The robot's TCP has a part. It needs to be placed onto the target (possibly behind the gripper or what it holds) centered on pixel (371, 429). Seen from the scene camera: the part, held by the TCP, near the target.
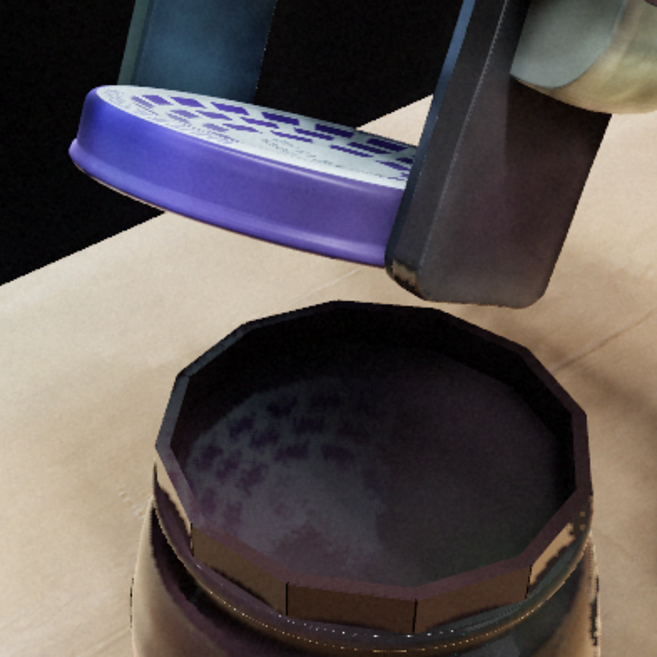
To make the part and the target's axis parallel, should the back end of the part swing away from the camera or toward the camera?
toward

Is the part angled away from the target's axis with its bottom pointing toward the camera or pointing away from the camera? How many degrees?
toward, 24°

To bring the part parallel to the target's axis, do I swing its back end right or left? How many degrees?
left, 13°

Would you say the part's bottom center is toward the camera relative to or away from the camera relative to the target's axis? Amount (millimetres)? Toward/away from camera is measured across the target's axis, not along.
away, 19.5 mm

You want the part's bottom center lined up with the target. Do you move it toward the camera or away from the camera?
toward

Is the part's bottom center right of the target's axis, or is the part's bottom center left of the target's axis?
left

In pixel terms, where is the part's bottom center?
[300, 205]

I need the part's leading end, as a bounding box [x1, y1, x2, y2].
[68, 143, 536, 282]

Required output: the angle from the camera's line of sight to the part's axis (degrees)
81°

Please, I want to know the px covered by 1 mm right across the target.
7.3

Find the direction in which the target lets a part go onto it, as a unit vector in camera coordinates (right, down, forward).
[0.05, 0.80, 0.60]

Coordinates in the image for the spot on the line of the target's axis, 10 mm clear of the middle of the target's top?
[374, 374]

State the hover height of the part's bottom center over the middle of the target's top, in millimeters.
23.9 mm

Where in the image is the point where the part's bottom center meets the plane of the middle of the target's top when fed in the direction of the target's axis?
[298, 338]

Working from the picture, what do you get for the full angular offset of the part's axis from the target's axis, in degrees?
27°
